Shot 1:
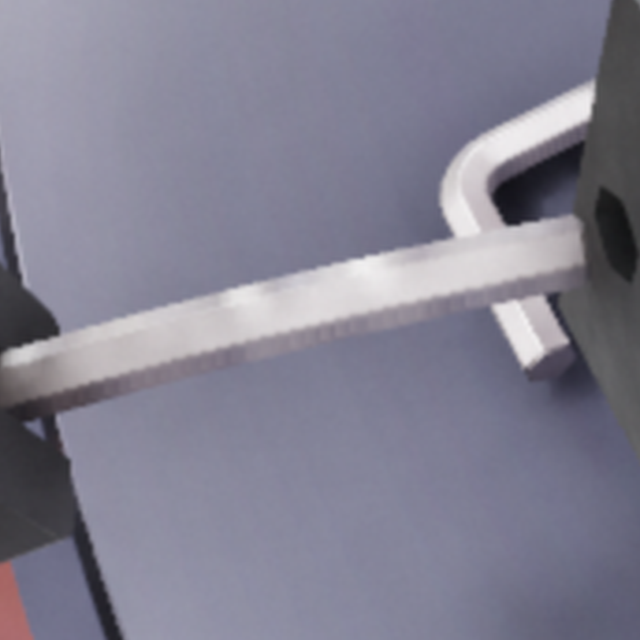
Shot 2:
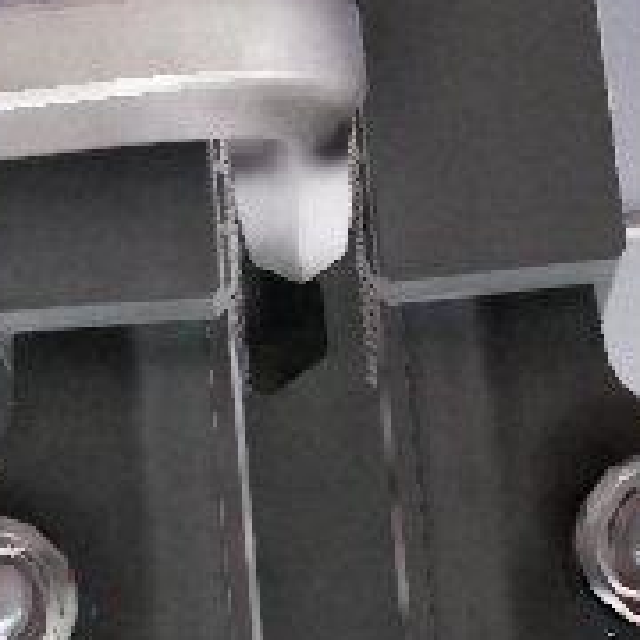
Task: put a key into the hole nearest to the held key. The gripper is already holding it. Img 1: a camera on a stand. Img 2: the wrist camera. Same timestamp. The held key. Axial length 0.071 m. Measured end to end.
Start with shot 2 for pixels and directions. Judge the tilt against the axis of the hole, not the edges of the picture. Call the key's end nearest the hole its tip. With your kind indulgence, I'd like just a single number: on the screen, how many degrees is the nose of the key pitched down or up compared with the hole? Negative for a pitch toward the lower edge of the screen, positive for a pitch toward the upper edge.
-7.6°
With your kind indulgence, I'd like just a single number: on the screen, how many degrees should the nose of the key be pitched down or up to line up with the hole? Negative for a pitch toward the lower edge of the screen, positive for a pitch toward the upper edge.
+7.6°
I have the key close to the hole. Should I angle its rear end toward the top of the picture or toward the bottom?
Bottom
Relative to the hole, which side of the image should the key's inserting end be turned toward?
Right
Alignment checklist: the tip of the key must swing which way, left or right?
right
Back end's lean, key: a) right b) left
a
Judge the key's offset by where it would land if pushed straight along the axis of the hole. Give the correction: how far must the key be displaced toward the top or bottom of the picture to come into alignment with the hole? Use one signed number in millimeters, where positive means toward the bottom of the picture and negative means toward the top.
+4.8 mm
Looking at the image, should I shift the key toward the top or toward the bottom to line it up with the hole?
Shift it toward the bottom of the image.
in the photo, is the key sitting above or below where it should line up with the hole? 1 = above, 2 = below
1
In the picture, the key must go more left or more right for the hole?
More left
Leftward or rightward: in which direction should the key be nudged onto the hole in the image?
Leftward
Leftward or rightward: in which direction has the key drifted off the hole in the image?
Rightward
